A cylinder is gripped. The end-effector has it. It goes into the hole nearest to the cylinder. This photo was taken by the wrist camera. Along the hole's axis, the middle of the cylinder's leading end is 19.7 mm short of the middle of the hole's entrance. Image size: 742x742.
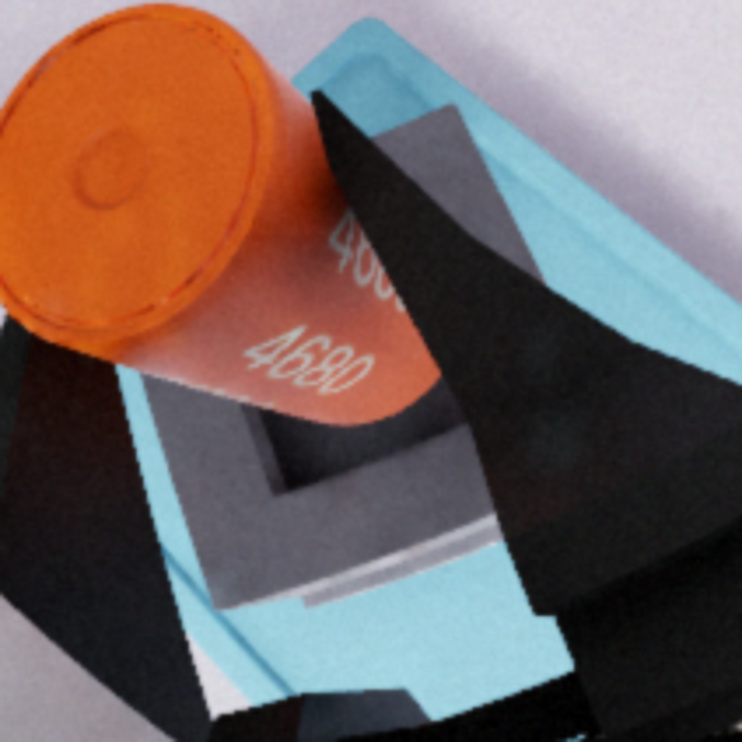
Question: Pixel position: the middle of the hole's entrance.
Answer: [343, 349]
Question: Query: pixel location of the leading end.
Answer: [351, 308]
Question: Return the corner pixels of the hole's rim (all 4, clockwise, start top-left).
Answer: [202, 288], [407, 205], [500, 409], [273, 498]
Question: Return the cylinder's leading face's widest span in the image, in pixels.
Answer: 235 px
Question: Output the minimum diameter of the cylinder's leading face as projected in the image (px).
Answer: 214 px
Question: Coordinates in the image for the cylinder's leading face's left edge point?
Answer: [244, 317]
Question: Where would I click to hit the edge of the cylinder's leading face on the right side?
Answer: [467, 295]
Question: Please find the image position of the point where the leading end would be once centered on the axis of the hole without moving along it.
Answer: [325, 329]
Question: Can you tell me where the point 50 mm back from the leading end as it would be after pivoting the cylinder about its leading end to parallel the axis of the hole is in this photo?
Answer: [292, 224]
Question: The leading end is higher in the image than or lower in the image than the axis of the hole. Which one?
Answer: higher
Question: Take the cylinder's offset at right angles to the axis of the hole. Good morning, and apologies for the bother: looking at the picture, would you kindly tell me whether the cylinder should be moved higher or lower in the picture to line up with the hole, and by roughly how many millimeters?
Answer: Lower, by 4.1 mm
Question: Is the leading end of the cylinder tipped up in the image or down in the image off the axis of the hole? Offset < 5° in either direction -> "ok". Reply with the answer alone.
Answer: ok
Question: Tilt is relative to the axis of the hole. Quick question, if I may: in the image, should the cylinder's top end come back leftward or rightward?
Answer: It should come back 12° rightward.
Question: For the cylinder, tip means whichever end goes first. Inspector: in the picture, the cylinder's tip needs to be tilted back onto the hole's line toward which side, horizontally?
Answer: Left
